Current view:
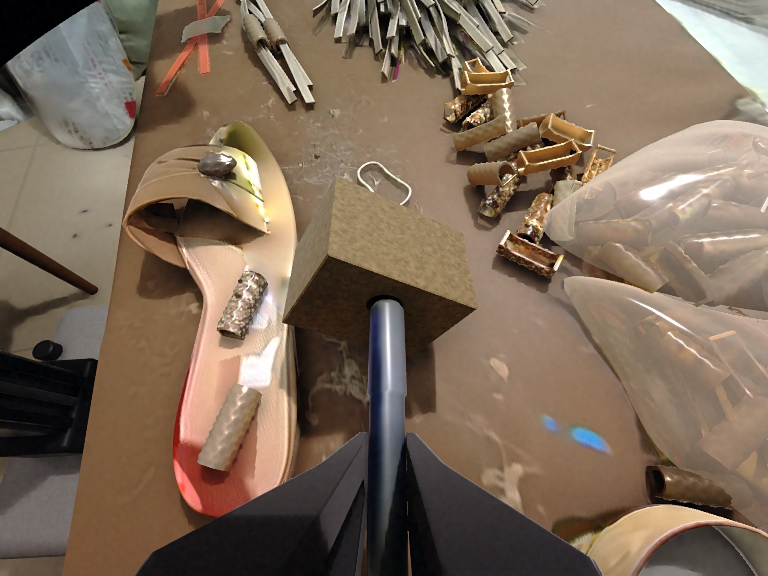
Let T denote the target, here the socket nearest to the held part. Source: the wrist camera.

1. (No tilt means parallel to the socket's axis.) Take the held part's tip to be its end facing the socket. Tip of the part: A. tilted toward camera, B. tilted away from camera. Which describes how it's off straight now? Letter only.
A

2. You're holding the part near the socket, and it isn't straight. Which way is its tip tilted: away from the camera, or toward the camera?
toward

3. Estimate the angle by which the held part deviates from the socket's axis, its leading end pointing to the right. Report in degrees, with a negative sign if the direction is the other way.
1

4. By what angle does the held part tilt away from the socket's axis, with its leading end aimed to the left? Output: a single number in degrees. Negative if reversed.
-1

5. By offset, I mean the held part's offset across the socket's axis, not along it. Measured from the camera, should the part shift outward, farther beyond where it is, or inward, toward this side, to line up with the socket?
Outward
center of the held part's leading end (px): (387, 305)
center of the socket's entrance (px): (384, 305)
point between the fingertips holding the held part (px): (387, 450)
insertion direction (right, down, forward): [-0.01, -0.79, 0.61]
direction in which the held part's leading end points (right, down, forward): [0.00, -0.85, 0.52]
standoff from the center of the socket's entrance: 1.7 mm
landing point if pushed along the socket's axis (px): (387, 301)
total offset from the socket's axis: 3.0 mm
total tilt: 7°
